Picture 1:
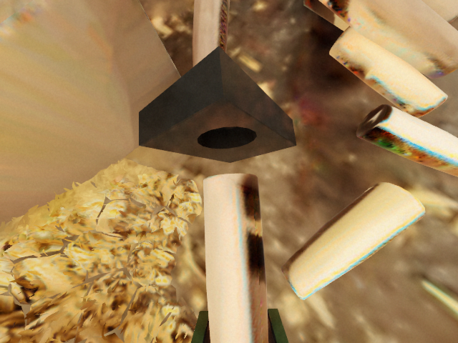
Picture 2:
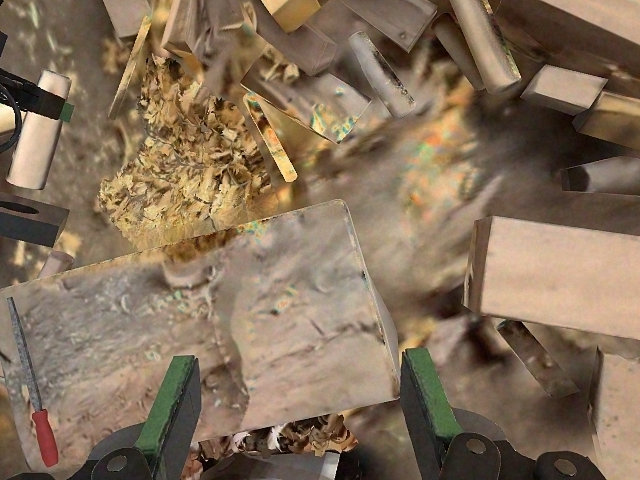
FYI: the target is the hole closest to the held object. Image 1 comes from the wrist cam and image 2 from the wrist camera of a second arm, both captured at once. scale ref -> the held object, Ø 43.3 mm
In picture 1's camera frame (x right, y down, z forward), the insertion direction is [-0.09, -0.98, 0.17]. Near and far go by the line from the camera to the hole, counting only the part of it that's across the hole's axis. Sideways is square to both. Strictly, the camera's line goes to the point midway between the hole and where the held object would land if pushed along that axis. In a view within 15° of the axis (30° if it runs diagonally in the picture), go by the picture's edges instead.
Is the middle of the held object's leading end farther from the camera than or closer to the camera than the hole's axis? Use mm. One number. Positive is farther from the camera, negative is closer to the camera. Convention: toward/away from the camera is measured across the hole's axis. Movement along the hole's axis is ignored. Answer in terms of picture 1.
0.6
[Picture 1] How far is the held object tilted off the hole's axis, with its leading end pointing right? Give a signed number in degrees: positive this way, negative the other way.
2
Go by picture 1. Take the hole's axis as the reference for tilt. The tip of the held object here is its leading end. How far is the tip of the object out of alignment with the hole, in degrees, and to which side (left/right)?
2 degrees, right
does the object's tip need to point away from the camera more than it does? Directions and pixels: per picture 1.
no
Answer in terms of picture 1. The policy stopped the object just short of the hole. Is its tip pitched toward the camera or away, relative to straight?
Its tip is pitched away from the camera.
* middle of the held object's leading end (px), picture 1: [230, 178]
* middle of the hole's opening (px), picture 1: [227, 139]
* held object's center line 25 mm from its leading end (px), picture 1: [232, 210]
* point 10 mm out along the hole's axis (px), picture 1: [228, 151]
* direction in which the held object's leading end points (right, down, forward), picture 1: [-0.06, -0.98, 0.19]
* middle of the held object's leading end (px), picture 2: [25, 184]
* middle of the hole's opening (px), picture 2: [17, 207]
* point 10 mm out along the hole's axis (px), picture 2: [20, 200]
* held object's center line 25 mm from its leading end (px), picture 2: [30, 166]
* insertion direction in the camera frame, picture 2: [-0.34, 0.94, 0.10]
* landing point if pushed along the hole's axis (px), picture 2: [18, 207]
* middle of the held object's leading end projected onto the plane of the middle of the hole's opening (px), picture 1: [226, 139]
